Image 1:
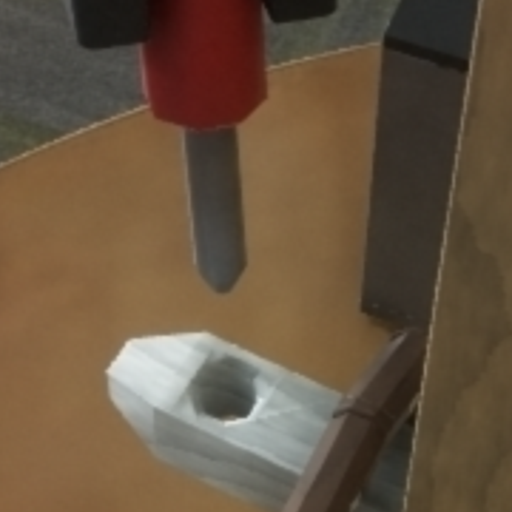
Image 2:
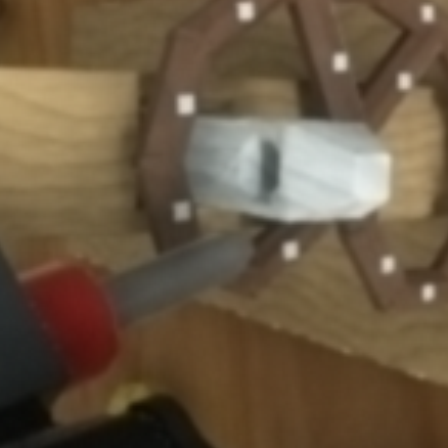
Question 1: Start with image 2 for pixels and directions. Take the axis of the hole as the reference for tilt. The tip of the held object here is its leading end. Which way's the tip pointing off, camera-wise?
Away from the camera.
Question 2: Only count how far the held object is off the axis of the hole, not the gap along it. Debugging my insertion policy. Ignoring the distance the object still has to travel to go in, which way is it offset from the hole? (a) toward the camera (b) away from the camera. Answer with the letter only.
a
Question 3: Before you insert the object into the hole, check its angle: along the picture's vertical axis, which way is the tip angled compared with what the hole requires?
Up
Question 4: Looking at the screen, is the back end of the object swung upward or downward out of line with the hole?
downward
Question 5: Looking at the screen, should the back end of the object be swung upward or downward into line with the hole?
upward
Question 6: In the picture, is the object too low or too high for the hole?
It's too low in the picture.
